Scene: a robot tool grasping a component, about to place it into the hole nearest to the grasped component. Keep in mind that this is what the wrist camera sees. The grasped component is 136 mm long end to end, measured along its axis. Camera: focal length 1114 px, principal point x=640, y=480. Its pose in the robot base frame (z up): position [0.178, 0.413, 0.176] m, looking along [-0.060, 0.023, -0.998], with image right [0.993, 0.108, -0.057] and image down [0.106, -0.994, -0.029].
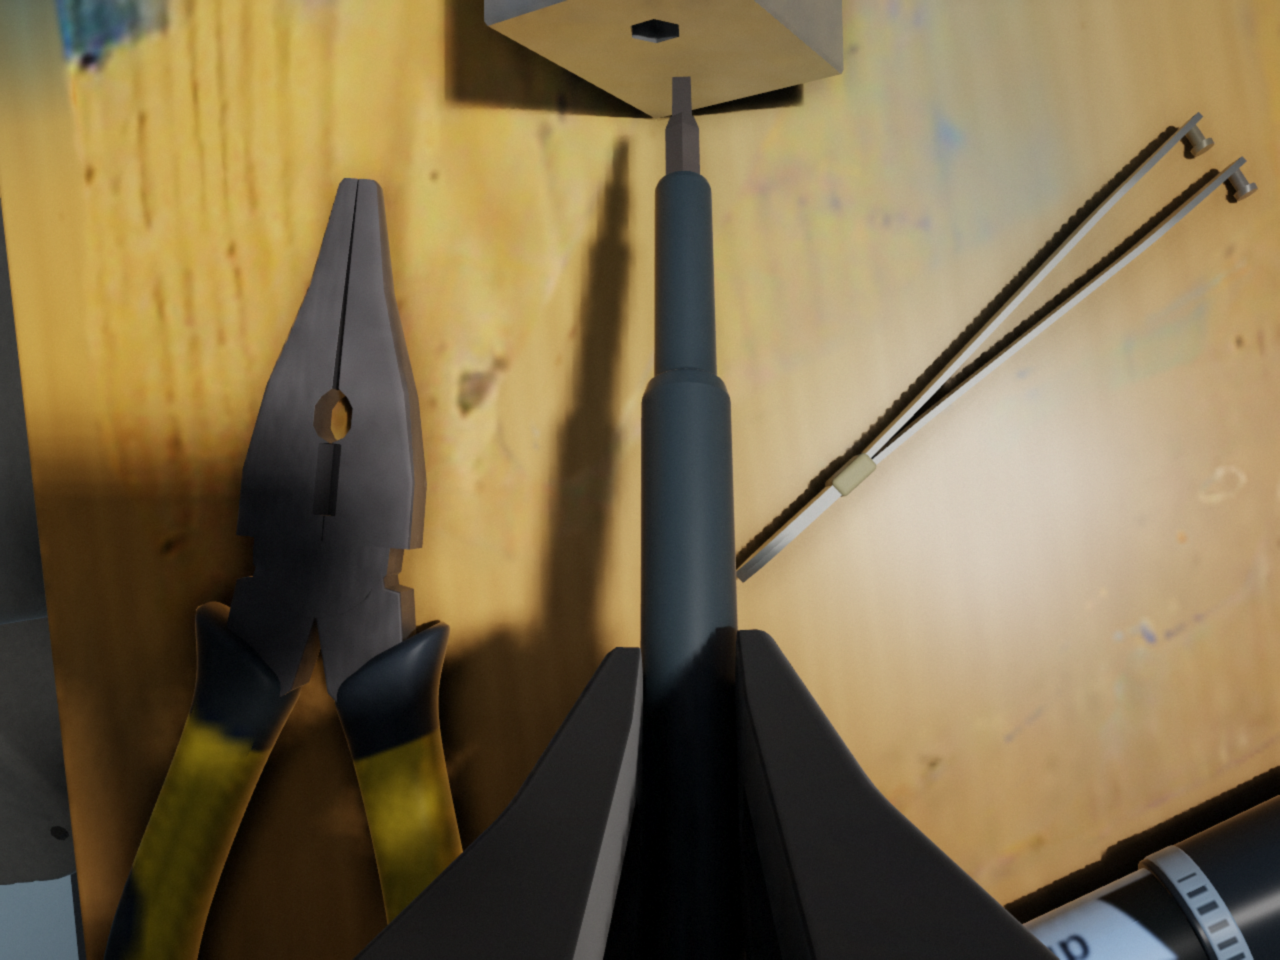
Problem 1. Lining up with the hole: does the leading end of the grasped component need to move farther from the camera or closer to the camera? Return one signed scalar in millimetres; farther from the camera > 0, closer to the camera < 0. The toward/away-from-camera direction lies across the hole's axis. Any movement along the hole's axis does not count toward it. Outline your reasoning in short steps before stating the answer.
Leading end at x=681, y=77, hole at x=655, y=31
Gap along the axis ≈ 5.2 mm
Pushed straight in, it lands at x=680, y=39
Its miss has a component of 8.8 px farther from the camera
Scale that way ≈ 3.26 px/mm
Offset = 8.8 / 3.26 = 2.7 mm
Final answer: -2.7
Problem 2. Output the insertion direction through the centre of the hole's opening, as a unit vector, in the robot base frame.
[-0.13, 0.99, 0.00]
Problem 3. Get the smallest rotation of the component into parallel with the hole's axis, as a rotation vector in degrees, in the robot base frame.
[21, 3, 0]
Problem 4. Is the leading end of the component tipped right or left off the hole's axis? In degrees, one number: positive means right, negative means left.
0
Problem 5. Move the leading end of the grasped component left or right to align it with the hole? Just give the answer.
Left
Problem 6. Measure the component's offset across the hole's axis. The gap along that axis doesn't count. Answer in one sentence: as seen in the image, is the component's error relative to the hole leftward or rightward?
Its error is rightward.
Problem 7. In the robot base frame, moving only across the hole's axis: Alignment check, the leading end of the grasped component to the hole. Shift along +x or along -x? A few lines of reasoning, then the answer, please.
Move right ≈ -3.3 mm, along [0.99, 0.13, -0.02]
Move farther from the camera ≈ -2.7 mm, along [-0.02, 0.00, -1.00]
x: -3.3 × 0.99 + -2.7 × -0.02 = -3.2 mm
Final answer: -x
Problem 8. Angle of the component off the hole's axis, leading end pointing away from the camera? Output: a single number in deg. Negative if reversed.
21
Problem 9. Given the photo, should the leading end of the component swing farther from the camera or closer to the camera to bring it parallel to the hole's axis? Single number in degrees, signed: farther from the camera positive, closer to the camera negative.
-21
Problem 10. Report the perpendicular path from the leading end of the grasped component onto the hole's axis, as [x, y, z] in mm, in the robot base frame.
[-3.2, -0.4, 2.8]
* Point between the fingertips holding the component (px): x=688, y=685
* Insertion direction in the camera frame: [-0.02, -1.00, 0.03]
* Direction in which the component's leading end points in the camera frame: [0.00, -0.92, 0.38]
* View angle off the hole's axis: 66°
